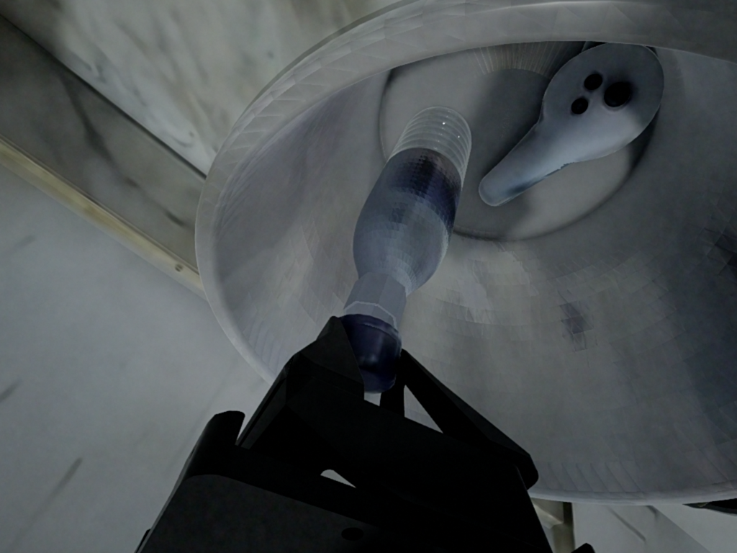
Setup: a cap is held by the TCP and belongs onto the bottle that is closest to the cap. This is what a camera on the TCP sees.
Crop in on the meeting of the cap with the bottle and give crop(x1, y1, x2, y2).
crop(300, 260, 440, 400)
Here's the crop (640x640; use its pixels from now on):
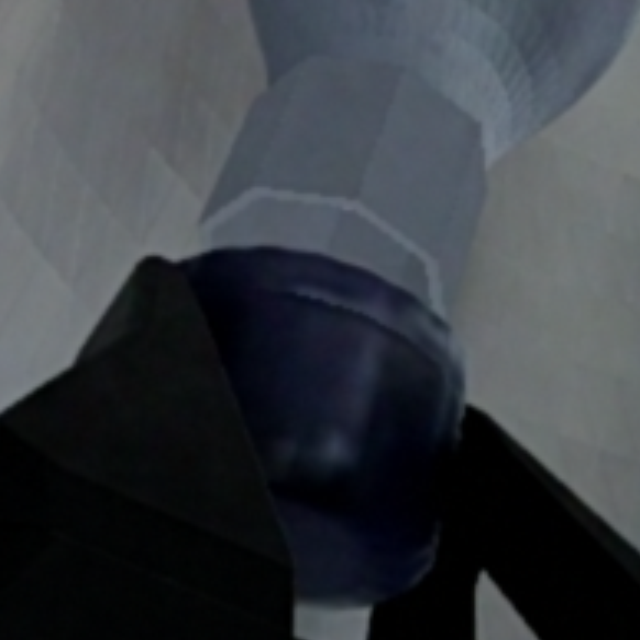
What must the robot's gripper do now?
Swing the cap's back end 5.0 degrees left and 3.9 degrees to the near side, pivoting on its leading end. Shift the cap 5.5 mm to the far side. Then push it straight on.
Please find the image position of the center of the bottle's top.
[321, 276]
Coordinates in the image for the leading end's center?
[307, 329]
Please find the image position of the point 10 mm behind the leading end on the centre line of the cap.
[285, 414]
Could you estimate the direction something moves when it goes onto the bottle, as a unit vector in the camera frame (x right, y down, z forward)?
[0.29, -0.68, 0.67]
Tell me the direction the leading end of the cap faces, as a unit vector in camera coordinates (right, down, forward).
[0.22, -0.75, 0.62]
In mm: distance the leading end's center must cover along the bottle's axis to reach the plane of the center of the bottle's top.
10.9 mm
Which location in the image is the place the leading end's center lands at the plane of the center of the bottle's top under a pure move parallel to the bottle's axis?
[336, 250]
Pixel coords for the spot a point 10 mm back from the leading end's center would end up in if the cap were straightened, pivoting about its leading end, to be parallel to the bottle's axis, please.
[278, 408]
